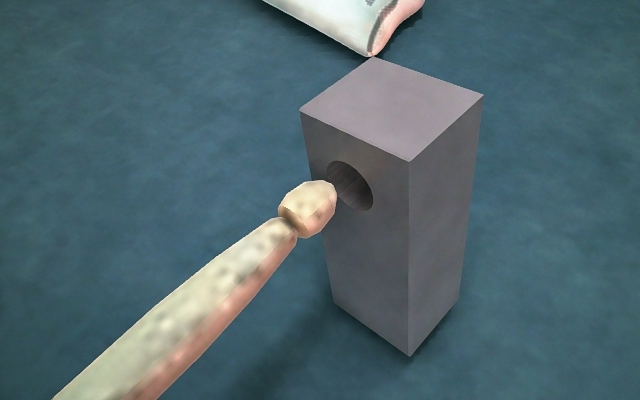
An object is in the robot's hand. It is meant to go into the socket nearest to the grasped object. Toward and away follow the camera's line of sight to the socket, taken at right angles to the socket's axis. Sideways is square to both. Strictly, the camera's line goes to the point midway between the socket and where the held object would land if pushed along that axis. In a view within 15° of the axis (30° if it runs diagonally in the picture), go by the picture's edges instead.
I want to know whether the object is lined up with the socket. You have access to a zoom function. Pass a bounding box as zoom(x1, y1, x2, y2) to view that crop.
zoom(210, 80, 430, 300)
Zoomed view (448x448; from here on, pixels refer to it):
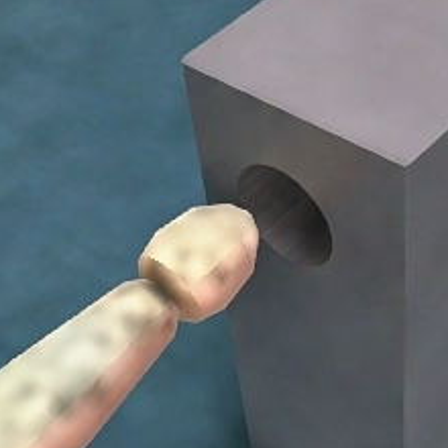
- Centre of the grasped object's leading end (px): (248, 216)
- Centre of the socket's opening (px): (283, 216)
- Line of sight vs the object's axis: 64.3°
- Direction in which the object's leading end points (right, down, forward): [0.67, -0.63, 0.40]
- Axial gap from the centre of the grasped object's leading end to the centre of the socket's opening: 1.4 mm
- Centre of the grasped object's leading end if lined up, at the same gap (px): (277, 222)
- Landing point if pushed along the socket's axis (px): (254, 210)
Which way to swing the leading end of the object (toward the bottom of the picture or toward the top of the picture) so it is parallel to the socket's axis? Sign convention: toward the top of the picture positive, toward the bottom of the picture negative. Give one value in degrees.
-2.8
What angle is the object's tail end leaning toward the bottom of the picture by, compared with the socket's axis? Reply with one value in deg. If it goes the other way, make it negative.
+2.8
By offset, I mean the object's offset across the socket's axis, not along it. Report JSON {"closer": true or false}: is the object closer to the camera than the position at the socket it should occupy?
{"closer": false}
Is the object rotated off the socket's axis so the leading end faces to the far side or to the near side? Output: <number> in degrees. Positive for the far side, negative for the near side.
-3.5
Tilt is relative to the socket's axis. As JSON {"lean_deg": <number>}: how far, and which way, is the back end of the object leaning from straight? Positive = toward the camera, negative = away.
{"lean_deg": -3.5}
